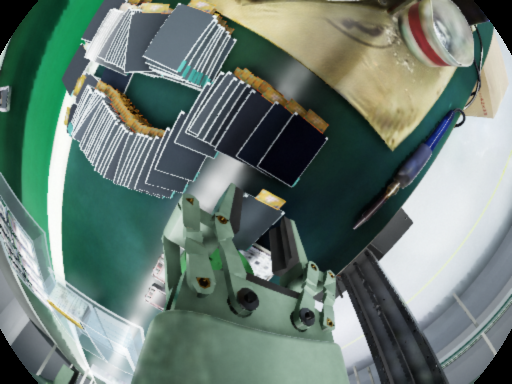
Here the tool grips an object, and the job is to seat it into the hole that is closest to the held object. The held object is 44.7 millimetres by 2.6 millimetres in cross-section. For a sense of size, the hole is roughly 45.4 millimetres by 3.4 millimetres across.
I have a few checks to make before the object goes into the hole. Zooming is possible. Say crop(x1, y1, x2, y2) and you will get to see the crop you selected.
crop(140, 130, 300, 290)
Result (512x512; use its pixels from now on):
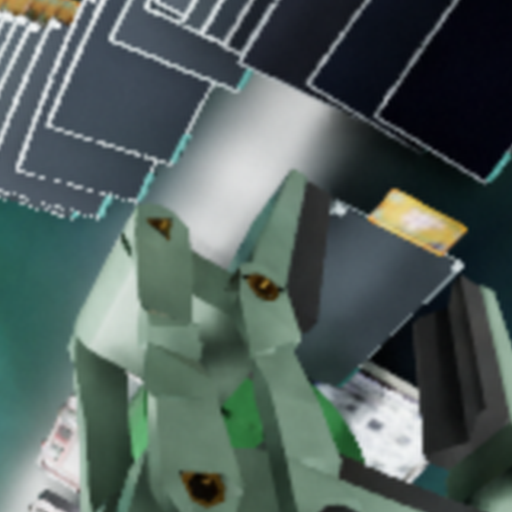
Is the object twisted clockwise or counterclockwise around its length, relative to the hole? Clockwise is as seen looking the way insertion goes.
Counterclockwise
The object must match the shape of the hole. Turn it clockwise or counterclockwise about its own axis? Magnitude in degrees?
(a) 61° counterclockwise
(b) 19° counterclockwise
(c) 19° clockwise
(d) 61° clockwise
c
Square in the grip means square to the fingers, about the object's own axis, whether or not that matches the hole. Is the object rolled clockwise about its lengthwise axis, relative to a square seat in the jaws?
No
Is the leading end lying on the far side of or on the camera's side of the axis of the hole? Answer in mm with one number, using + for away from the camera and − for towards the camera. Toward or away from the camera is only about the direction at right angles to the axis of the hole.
22.0
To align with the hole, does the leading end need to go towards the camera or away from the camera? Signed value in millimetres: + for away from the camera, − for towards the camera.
-22.0
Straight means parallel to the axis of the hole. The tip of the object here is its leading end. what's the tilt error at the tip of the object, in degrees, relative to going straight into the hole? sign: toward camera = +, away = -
-6°
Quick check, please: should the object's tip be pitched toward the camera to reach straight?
Yes
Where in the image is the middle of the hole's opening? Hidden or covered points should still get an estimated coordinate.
(265, 435)
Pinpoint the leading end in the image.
(282, 369)
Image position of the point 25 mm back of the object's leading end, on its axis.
(327, 320)
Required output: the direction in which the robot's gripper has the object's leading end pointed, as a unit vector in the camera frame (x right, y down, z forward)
[-0.59, 0.70, 0.40]
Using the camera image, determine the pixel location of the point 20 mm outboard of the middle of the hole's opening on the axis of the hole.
(302, 392)
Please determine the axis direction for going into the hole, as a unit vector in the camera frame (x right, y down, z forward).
[-0.58, 0.75, 0.30]
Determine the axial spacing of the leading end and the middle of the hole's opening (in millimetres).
6.3
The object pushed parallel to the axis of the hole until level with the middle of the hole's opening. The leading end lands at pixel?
(271, 382)
